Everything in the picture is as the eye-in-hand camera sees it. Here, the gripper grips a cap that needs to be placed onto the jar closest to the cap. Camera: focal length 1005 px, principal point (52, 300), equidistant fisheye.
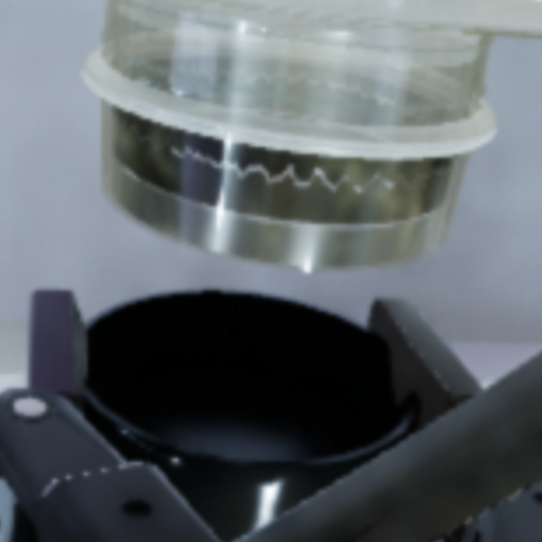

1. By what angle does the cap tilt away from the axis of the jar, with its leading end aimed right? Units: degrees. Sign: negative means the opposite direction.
-1
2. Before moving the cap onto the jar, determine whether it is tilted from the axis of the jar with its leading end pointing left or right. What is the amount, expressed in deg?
left, 1°
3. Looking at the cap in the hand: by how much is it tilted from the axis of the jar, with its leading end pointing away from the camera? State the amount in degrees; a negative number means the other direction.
+1
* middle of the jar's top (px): (275, 197)
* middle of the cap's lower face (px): (246, 364)
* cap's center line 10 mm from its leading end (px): (238, 420)
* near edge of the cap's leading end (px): (228, 464)
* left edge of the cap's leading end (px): (69, 338)
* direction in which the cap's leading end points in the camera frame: [0.03, -0.90, -0.43]
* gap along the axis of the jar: 27.1 mm
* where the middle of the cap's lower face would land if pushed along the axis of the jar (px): (271, 195)
